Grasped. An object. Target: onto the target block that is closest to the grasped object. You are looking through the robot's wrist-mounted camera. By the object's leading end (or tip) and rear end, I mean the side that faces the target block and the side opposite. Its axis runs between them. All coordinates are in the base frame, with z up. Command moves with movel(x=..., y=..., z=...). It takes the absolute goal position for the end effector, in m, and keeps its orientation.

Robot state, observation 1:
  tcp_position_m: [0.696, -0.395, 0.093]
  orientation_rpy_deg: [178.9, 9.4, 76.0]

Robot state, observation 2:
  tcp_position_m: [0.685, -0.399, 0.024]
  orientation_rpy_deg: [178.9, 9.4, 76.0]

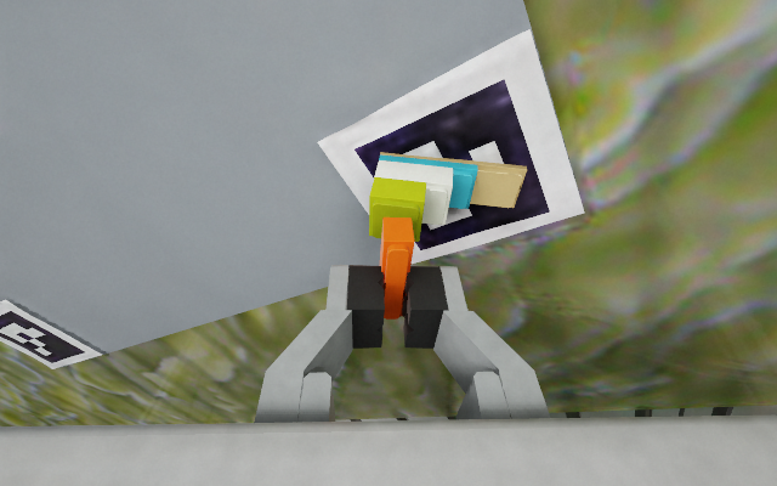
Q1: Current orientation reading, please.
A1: [178.9, 9.4, 76.0]
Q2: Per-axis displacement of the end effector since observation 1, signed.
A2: [-0.011, -0.004, -0.069]
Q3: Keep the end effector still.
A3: movel(x=0.685, y=-0.399, z=0.024)
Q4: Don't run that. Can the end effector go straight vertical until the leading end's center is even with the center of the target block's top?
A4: movel(x=0.685, y=-0.399, z=0.019)
